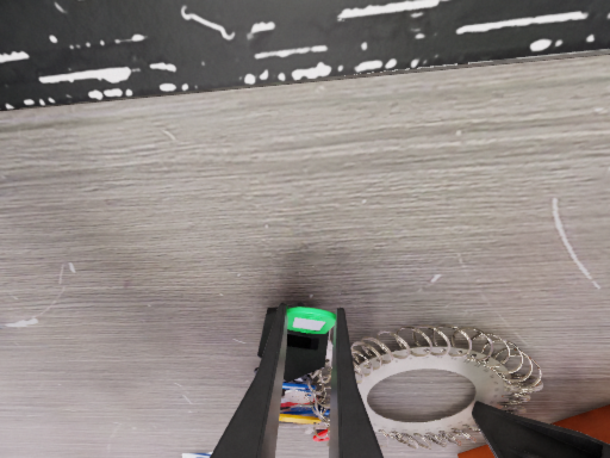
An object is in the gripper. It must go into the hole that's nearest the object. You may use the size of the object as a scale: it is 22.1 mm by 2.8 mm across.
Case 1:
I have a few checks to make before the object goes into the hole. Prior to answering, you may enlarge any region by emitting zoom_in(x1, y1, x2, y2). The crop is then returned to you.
zoom_in(240, 260, 370, 390)
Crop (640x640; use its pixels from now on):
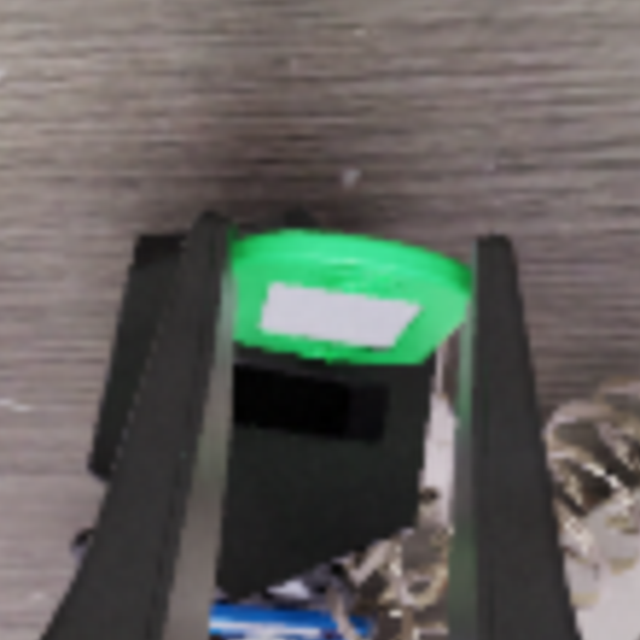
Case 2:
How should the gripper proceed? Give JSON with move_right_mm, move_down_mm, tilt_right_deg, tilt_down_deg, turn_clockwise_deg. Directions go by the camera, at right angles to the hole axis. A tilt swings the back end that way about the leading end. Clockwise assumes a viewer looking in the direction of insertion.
{"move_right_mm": -4.9, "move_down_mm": 5.2, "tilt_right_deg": 3, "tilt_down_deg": 7, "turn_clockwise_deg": 2}
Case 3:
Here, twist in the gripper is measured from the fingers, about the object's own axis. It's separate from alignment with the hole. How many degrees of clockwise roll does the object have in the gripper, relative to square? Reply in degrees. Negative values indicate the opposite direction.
2
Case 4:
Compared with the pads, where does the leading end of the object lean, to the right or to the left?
Left
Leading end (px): [317, 346]
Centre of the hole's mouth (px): [270, 396]
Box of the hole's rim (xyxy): [151, 344, 387, 443]
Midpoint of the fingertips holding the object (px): [363, 245]
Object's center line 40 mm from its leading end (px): [354, 275]
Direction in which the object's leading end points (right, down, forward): [-0.08, 0.45, 0.89]
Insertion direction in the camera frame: [-0.13, 0.34, 0.93]
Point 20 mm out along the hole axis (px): [289, 396]
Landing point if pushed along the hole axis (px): [314, 347]
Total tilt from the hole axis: 7°
